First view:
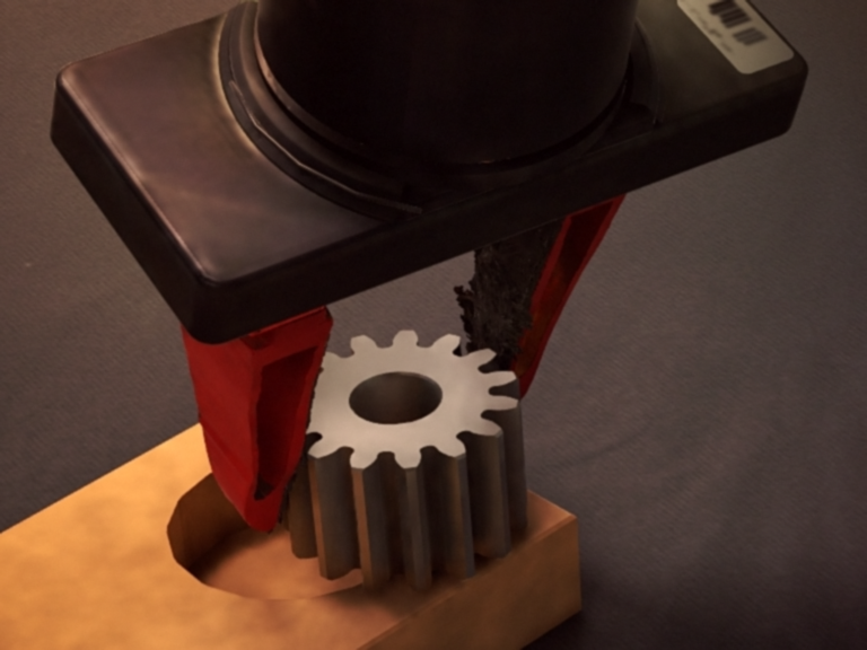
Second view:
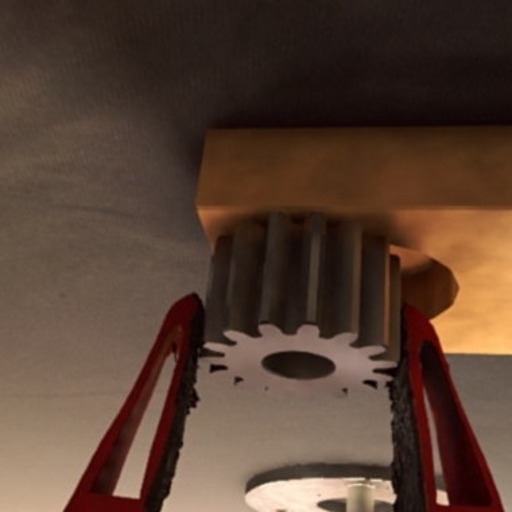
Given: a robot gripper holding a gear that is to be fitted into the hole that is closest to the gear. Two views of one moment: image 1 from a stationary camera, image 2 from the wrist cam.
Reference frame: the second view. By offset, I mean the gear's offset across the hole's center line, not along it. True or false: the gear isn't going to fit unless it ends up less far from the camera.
False
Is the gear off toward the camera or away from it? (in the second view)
toward
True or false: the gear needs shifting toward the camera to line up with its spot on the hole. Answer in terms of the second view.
False
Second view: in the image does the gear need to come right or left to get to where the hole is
right
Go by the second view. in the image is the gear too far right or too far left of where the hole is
too far left
